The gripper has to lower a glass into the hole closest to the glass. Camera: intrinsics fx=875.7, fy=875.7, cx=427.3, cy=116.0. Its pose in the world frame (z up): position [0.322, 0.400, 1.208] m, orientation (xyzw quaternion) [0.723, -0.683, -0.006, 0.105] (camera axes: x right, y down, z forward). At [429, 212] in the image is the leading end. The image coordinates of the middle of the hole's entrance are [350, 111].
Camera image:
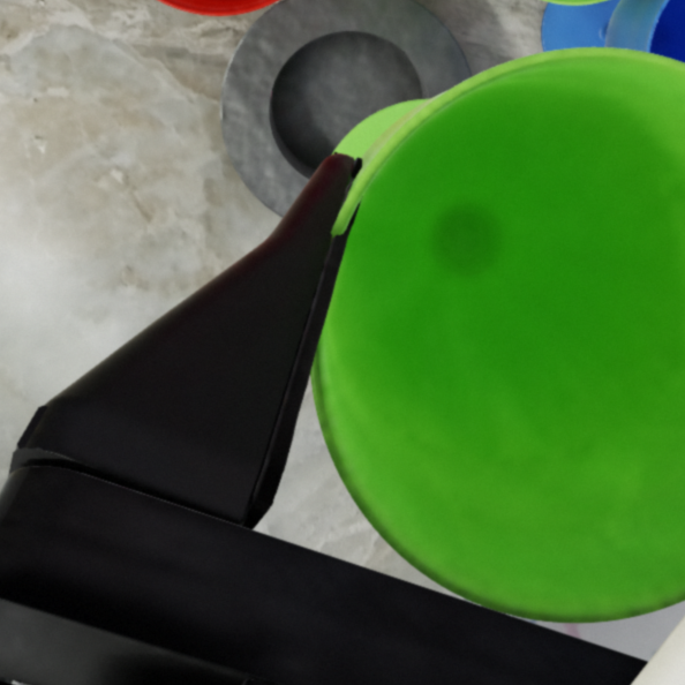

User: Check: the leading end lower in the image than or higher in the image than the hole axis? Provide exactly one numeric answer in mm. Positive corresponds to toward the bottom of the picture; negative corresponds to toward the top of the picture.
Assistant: 9
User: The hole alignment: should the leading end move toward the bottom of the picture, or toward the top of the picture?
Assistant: up
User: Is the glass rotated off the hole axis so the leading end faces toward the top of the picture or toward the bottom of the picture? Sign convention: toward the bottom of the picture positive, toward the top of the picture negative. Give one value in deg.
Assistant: 9.4
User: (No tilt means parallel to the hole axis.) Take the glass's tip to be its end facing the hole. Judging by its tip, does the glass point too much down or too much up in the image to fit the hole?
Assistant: down
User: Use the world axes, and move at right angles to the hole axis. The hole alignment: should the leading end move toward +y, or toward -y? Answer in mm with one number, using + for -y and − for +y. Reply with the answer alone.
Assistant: -19
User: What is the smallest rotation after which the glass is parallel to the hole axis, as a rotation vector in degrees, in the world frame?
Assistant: [0, -9, 0]
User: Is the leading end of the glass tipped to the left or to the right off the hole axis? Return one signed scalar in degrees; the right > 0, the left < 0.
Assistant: -0.7
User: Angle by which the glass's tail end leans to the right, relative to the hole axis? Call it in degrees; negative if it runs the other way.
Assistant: 0.7
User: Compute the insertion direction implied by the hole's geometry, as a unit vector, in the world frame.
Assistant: [0.00, 0.00, -1.00]
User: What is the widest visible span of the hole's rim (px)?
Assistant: 161
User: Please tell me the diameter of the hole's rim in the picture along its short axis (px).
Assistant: 158
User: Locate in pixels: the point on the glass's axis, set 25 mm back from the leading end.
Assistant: [441, 221]
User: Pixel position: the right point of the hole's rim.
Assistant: [430, 109]
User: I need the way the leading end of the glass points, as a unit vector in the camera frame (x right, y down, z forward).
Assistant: [-0.14, 0.00, 0.99]
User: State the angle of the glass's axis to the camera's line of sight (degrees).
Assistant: 10.3
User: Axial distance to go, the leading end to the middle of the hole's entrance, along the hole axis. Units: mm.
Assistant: Unclear when looking along the axis: about 127 to 173 mm. A look from the side would help.
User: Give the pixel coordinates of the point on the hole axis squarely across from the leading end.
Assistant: [373, 187]
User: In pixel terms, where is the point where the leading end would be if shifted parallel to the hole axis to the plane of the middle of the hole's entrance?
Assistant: [387, 128]
